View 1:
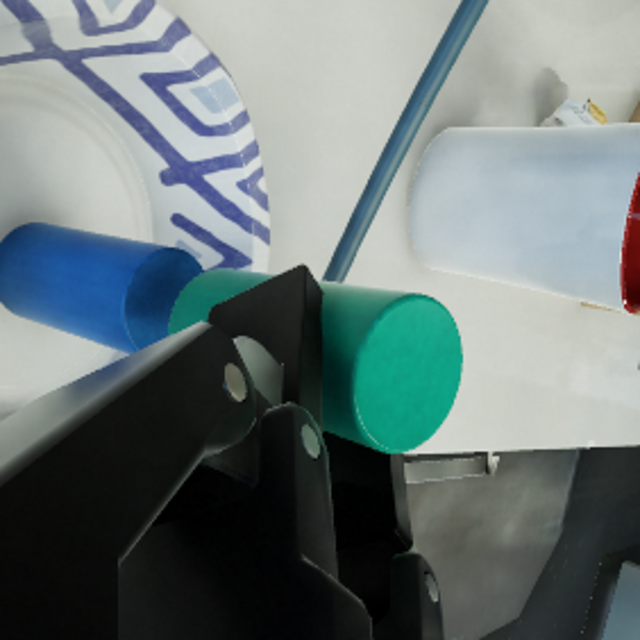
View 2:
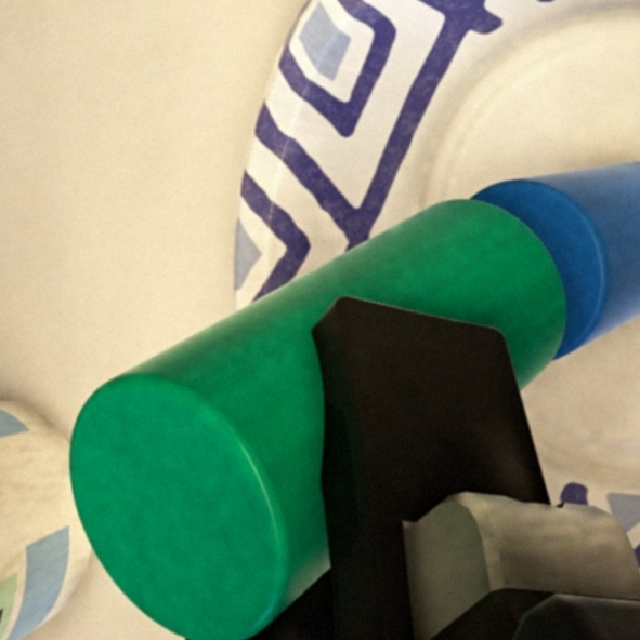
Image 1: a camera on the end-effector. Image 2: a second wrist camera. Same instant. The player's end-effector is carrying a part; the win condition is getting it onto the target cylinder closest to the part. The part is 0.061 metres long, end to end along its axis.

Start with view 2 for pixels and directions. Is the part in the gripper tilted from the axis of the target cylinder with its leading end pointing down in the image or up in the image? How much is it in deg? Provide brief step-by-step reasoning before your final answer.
Leading end at (479, 292)
50 mm back along its center line: (241, 461)
If it were straight, that would be at (259, 363)
The difference has a component of 90.0 px down in the image
At about 9.82 px/mm, that's 90.0 / 9.82 = 9.2 mm
Its rear end leans asin(9.2 / 50) = 11° that way, so its leading end points up in the image
Answer: up, 11°
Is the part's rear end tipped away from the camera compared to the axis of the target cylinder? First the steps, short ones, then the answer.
Leading end at (479, 292)
50 mm back along its center line: (241, 461)
If it were straight, that would be at (259, 363)
The difference has a component of 50.8 px away from the camera
At about 7.65 px/mm, that's 50.8 / 7.65 = 6.6 mm
Its rear end leans asin(6.6 / 50) = 8° that way, so its leading end points towards the camera
Answer: yes
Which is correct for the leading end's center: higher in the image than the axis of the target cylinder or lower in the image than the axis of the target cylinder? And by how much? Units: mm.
lower, 1.0 mm
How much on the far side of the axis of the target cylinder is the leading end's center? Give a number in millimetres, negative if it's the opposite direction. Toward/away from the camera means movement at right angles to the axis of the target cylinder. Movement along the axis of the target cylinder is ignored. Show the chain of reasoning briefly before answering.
View 2: leading end at (479, 292), target cylinder at (518, 272)
View 1: leading end at (218, 327), target cylinder at (170, 306)
Let g be the gap along the axis, d the offset away from view 2's camera, and s the offset downward in view 2
s ≈ 1.0 mm
In view 2 it looks 6.2 mm out along the axis: 0.44 g + 0.9 d - 0.01 s = 6.2
In view 1 it looks 12.3 mm out along the axis: 0.69 g - 0.39 d - 0.61 s = 12.3
Solving: g = 17.7 mm, d = -1.8 mm
Answer: -1.8
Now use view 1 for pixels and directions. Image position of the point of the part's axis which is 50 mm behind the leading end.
(369, 364)
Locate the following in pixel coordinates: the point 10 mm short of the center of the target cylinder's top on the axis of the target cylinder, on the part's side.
(197, 313)
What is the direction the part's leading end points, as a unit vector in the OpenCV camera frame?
[-0.61, -0.17, 0.78]
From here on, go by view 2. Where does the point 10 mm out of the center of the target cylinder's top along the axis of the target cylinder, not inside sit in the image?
(490, 281)
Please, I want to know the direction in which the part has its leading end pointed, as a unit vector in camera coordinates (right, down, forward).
[0.47, -0.20, 0.86]
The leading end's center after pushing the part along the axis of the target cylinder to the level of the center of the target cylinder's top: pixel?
(530, 275)
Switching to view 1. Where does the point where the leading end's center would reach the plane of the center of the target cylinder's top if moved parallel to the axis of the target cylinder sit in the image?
(168, 314)
